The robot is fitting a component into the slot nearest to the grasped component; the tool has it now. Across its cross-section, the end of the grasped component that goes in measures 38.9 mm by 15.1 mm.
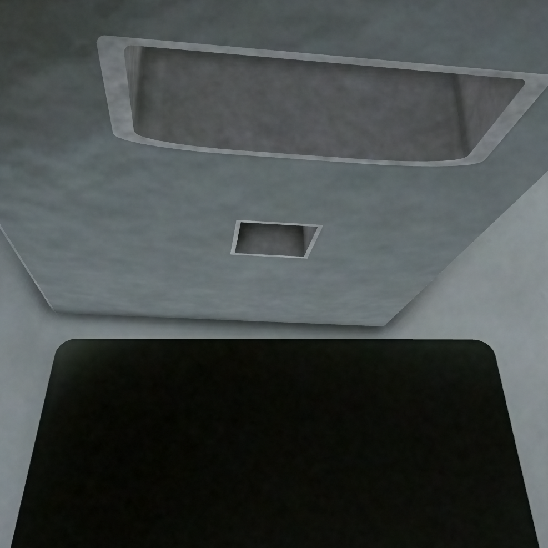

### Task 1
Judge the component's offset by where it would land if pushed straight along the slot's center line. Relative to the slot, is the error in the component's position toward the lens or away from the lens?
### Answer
Away from the lens
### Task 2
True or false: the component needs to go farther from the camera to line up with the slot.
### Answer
False
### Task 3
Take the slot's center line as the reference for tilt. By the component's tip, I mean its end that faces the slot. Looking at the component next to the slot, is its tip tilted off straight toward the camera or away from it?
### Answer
Its tip is tilted off away from the camera.
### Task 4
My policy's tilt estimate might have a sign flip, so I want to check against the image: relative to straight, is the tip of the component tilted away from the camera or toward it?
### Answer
The tip is tilted away from the camera.
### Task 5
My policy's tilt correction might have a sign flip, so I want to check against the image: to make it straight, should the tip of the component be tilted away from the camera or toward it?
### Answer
The tip should be tilted toward the camera.
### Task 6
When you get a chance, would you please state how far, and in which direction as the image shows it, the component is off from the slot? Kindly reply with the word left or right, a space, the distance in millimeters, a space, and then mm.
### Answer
left 4.8 mm
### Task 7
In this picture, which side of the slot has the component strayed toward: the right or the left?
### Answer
It has strayed toward the left.
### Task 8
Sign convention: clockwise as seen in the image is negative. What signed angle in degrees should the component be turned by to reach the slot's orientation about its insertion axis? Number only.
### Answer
-8.6
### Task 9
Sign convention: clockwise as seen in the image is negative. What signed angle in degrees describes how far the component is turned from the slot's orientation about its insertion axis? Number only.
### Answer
8.6
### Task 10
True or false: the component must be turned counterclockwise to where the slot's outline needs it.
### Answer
False
